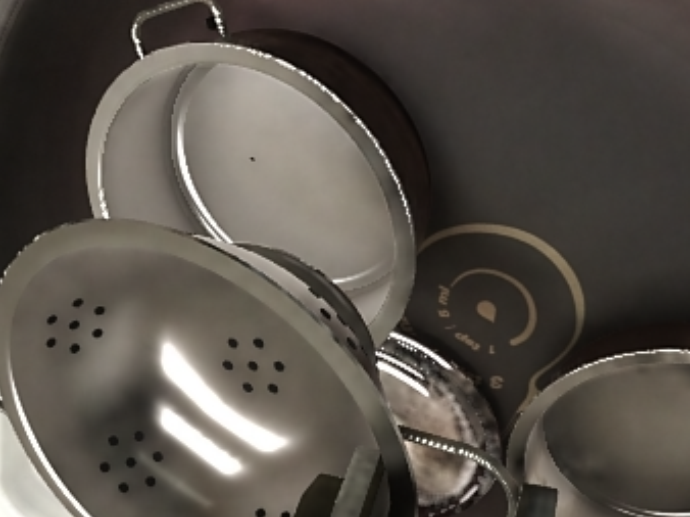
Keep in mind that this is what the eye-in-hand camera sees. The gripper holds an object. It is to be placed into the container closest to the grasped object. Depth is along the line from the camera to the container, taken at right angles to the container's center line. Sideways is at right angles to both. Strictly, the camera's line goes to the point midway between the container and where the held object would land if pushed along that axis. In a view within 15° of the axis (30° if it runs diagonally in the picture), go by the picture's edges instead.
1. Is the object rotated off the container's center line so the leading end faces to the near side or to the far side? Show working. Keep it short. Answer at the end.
If it were straight, the object would be seen about 48° from end-on
It's seen about 43° from end-on
Its tail end leans 48 - 43 = 5° to the near side, so its leading end points to the far side
Answer: far side
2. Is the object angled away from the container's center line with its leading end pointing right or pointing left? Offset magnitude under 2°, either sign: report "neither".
right
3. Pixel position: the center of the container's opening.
[234, 225]
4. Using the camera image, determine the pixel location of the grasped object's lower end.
[266, 350]
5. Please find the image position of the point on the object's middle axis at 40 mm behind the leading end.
[176, 450]
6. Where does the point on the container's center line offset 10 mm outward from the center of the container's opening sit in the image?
[215, 243]
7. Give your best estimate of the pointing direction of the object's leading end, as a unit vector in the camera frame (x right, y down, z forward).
[0.40, -0.35, 0.85]
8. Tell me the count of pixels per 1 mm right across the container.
3.8
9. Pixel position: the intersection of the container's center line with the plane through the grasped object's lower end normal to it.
[176, 281]
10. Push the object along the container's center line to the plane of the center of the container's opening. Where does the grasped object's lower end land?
[316, 286]
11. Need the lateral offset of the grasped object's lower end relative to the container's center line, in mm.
27.1 mm
